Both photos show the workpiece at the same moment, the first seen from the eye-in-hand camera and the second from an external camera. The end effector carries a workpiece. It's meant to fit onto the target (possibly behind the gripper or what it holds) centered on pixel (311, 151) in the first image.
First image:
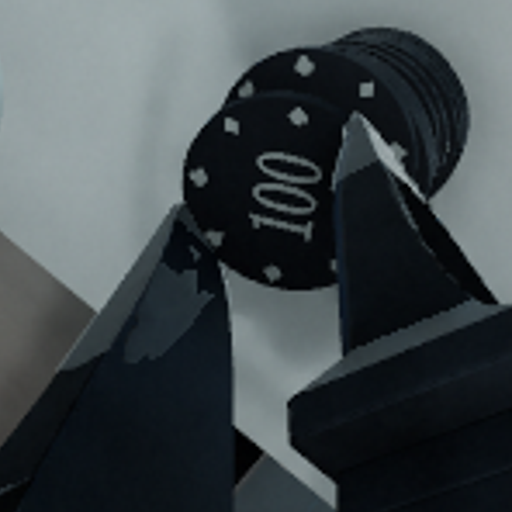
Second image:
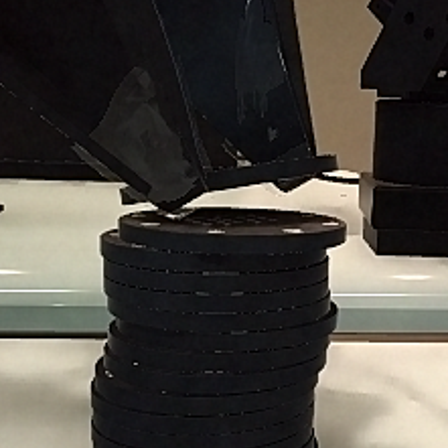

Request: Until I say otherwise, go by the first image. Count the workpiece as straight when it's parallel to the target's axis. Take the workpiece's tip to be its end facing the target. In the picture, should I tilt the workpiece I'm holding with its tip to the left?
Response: No
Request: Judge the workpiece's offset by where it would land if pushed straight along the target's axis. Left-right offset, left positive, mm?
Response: 2.7 mm
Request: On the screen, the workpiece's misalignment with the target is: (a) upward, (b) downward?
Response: (b) downward
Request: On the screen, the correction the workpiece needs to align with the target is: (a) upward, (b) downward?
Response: (a) upward
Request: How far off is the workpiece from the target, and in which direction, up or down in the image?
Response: 5.9 mm down
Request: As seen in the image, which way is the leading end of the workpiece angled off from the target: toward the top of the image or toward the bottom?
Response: top
